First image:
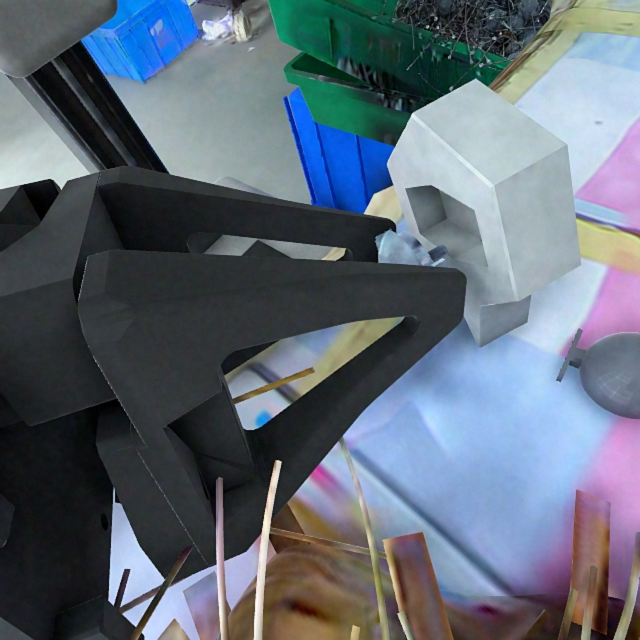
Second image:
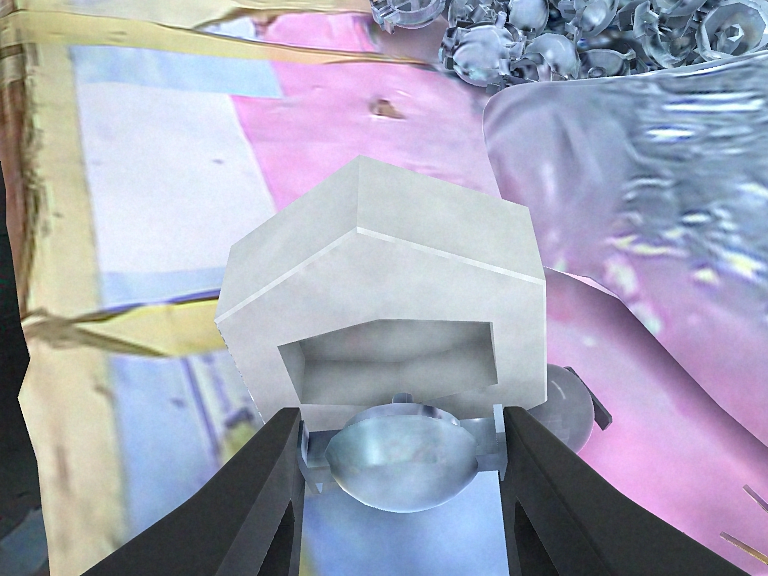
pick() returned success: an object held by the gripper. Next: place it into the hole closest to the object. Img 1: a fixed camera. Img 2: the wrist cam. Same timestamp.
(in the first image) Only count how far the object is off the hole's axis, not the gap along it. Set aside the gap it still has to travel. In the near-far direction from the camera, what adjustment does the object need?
Move it nearer the camera.
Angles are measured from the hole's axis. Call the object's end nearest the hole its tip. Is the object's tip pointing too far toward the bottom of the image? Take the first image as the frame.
No
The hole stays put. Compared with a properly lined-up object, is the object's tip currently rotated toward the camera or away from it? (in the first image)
The tip is rotated 2° toward the camera.
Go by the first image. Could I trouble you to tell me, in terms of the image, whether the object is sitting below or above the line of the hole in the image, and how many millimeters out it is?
Below, 6 mm
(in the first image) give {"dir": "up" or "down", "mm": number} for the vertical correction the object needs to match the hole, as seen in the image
{"dir": "up", "mm": 6}
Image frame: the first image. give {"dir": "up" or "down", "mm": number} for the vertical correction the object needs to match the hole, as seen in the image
{"dir": "up", "mm": 6}
